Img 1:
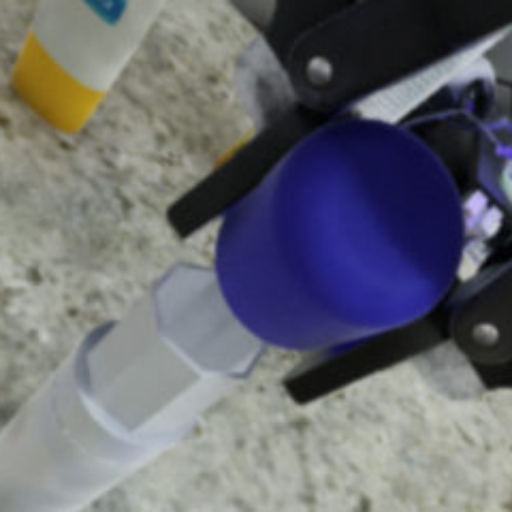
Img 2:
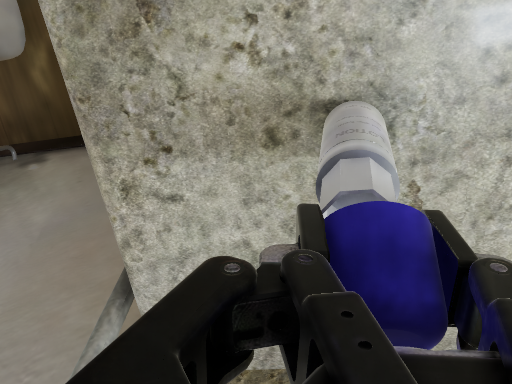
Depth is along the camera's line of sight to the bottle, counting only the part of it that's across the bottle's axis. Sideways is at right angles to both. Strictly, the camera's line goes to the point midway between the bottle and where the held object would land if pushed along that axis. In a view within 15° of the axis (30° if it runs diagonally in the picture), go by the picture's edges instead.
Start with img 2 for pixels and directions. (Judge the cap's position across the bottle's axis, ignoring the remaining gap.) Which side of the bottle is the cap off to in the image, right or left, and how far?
Right, 4.5 mm

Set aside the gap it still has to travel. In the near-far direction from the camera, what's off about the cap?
It's too near the camera.

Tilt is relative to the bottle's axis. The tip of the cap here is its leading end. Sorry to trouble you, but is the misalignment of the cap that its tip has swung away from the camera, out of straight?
No

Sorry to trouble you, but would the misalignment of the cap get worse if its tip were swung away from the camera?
No

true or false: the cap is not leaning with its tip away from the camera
true
